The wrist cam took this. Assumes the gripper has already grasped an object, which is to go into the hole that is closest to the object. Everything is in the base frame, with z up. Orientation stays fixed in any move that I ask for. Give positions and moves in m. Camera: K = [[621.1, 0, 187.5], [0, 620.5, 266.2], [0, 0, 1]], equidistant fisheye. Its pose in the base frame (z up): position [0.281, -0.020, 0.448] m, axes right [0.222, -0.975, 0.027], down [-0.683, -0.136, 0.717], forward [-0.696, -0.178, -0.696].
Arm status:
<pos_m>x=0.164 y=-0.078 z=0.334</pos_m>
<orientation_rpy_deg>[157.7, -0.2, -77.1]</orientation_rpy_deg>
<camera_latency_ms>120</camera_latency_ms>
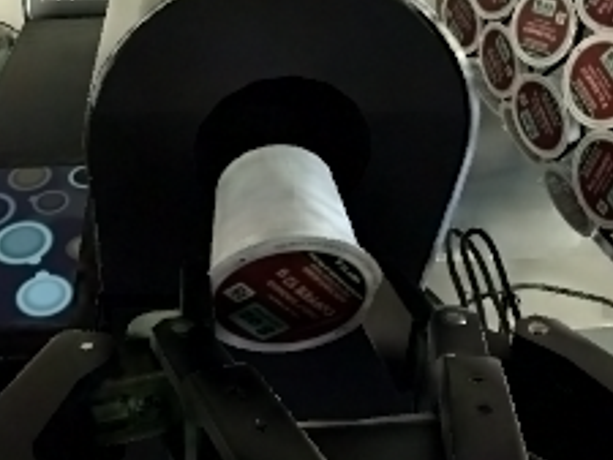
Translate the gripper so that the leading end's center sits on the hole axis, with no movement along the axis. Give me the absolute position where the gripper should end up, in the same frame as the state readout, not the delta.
x=0.174 y=-0.078 z=0.334

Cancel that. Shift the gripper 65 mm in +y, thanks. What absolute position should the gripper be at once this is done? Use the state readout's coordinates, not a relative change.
x=0.164 y=-0.013 z=0.334
